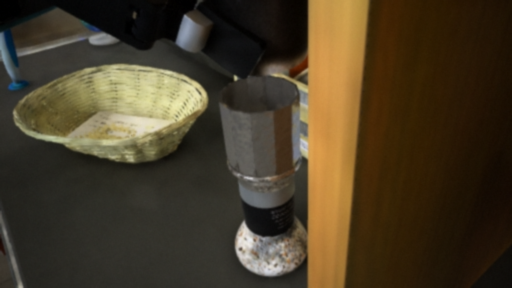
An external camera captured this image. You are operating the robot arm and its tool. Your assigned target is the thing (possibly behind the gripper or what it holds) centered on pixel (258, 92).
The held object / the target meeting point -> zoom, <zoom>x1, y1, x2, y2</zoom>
<zoom>160, 0, 320, 160</zoom>
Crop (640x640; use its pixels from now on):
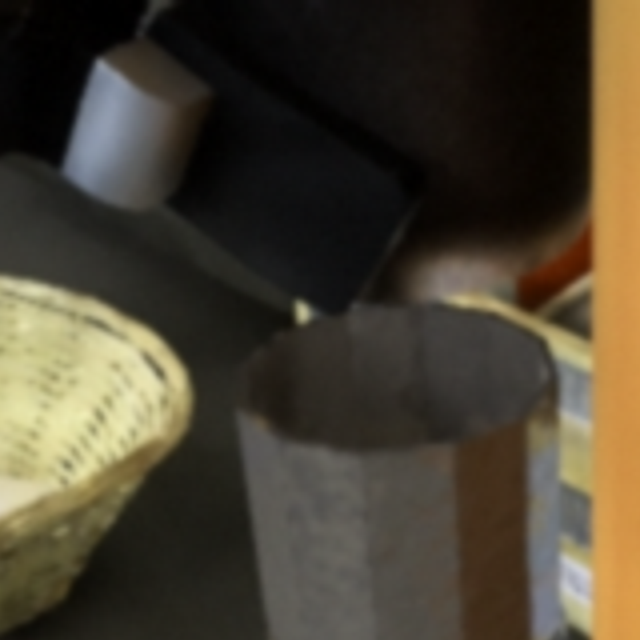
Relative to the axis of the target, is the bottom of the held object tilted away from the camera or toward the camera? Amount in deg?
1° away
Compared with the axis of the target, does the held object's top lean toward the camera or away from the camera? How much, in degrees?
1° toward
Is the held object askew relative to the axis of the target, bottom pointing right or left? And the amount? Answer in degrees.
1° right
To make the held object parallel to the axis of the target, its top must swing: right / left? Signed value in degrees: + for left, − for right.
-1
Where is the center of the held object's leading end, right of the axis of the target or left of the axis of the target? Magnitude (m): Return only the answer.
0.0043 m right
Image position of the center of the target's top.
[393, 370]
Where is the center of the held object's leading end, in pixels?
[412, 228]
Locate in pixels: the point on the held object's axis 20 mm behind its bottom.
[400, 91]
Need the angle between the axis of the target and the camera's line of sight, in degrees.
63
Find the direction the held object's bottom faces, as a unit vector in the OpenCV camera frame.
[0.10, 0.81, 0.58]
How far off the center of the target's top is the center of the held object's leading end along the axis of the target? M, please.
0.0232 m
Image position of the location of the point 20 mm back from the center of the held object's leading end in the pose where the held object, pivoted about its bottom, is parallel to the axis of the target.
[404, 90]
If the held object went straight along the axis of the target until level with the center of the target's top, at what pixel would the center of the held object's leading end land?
[421, 371]
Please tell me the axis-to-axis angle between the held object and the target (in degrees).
2
